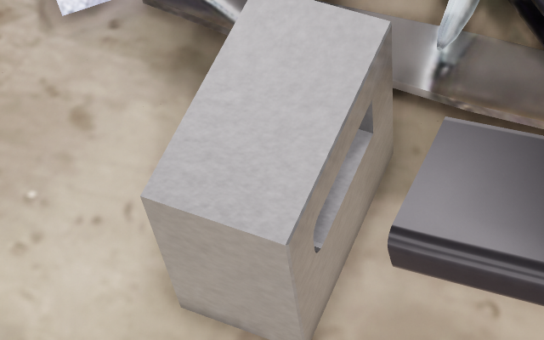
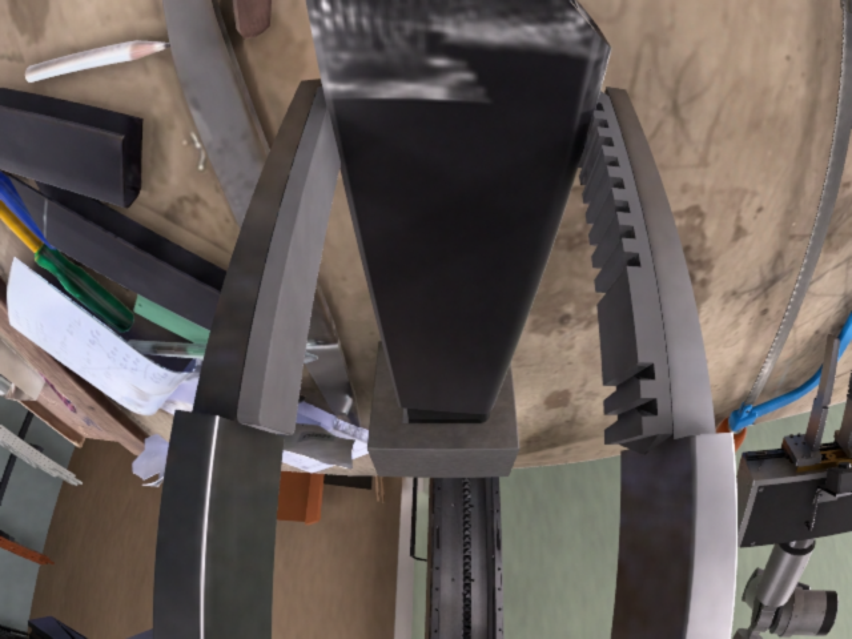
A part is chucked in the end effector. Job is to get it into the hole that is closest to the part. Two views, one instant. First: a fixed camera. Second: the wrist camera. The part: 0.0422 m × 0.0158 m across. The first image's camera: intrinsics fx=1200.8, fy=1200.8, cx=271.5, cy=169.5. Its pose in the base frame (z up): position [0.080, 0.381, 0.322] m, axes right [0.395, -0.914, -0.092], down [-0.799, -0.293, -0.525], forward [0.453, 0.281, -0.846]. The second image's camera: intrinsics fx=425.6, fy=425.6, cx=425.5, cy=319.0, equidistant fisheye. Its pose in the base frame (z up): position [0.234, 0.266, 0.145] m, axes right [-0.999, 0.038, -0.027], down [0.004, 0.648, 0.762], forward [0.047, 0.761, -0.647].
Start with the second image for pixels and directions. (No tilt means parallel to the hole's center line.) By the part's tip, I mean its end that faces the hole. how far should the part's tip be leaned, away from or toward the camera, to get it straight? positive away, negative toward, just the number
-11°
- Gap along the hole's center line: 21.9 mm
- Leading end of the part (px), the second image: (447, 395)

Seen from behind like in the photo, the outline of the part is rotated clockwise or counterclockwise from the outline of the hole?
clockwise

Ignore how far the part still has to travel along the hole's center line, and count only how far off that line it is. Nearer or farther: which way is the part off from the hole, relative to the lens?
Nearer
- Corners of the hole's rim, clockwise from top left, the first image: (372, 99), (373, 133), (315, 259), (311, 229)
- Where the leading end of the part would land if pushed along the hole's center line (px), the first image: (343, 170)
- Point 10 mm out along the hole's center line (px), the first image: (378, 189)
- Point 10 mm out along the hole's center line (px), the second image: (446, 398)
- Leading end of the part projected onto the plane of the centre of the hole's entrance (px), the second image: (447, 417)
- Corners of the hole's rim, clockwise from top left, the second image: (404, 393), (489, 393), (490, 423), (402, 423)
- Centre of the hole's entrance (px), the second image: (446, 408)

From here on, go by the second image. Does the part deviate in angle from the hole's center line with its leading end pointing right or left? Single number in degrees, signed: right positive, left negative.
-1

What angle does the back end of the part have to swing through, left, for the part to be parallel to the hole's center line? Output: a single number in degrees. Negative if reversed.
1
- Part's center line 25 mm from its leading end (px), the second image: (448, 374)
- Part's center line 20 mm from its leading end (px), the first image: (492, 211)
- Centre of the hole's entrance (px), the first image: (344, 179)
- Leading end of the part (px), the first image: (420, 194)
